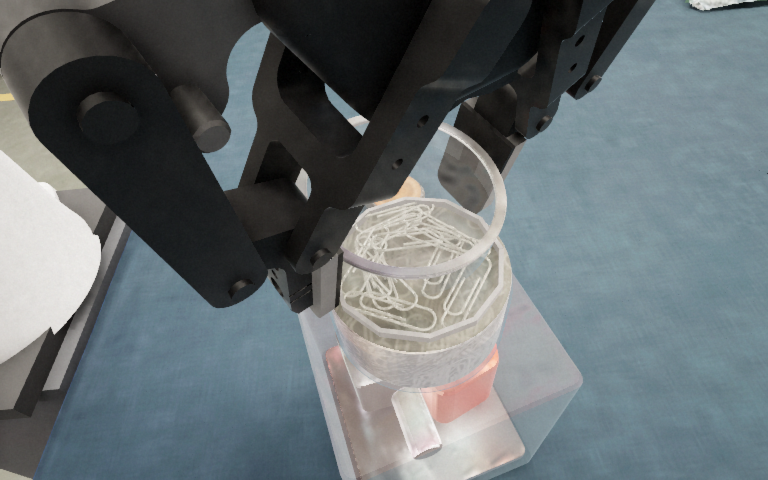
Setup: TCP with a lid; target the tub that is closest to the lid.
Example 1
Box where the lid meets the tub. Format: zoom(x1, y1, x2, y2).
zoom(180, 20, 560, 400)
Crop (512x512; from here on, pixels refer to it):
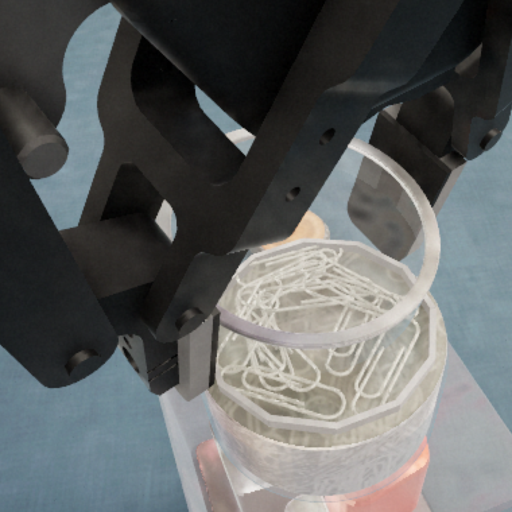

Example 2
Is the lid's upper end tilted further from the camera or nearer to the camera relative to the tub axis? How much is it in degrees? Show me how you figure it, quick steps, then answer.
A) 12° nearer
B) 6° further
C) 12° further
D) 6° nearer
Leading end at (293, 253)
10 mm back along its center line: (299, 226)
If it were straight, that would be at (291, 222)
The difference has a component of 3.6 px nearer to the camera
At about 3.22 px/mm, that's 3.6 / 3.22 = 1.1 mm
Its upper end leans asin(1.1 / 10) = 6° that way, so its leading end points further from the camera
Answer: D

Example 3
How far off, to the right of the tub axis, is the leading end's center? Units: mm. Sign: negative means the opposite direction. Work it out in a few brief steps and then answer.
Leading end at (293, 253), tub at (318, 321)
Gap along the axis ≈ 10.2 mm
Pushed straight on, it lands at (296, 282)
Its miss has a component of 19.7 px to the left
Scale that way ≈ 4.22 px/mm
Offset = 19.7 / 4.22 = 4.7 mm
Answer: -4.7

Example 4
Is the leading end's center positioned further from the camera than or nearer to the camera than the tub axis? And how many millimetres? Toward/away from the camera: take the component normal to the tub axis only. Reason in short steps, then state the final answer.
Leading end at (293, 253), tub at (318, 321)
Gap along the axis ≈ 10.2 mm
Pushed straight on, it lands at (296, 282)
Its miss has a component of 39.8 px further from the camera
Scale that way ≈ 3.29 px/mm
Offset = 39.8 / 3.29 = 12.1 mm
Answer: Further, 12.1 mm

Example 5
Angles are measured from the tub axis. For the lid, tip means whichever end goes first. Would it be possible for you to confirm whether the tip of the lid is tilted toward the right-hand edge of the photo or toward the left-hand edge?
It is tilted toward the left-hand edge.

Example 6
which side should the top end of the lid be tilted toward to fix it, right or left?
left

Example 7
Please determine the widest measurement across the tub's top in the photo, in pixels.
236 px

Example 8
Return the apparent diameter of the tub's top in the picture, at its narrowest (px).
189 px

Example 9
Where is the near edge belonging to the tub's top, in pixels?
(325, 429)

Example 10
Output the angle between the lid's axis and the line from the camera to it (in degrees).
37°

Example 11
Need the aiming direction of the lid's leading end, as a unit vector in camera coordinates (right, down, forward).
[-0.09, 0.54, 0.84]
